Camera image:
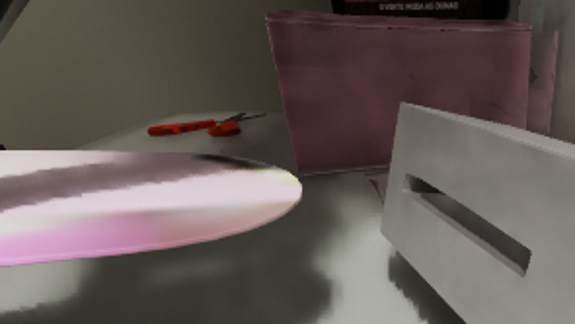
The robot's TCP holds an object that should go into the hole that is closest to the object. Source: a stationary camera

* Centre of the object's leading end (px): (299, 183)
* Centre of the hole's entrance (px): (452, 212)
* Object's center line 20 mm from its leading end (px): (180, 187)
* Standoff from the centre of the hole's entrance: 2.66 cm
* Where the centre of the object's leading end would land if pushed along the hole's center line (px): (413, 191)
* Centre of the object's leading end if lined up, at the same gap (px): (322, 207)
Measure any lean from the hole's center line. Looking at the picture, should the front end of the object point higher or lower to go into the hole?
lower
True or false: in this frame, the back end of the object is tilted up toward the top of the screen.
False
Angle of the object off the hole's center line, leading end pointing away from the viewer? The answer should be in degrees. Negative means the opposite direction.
-1
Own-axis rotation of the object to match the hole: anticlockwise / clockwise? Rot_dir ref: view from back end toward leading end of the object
Anticlockwise
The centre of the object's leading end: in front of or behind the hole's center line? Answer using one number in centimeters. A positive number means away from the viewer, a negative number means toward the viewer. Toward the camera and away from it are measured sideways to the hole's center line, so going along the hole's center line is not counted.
1.85
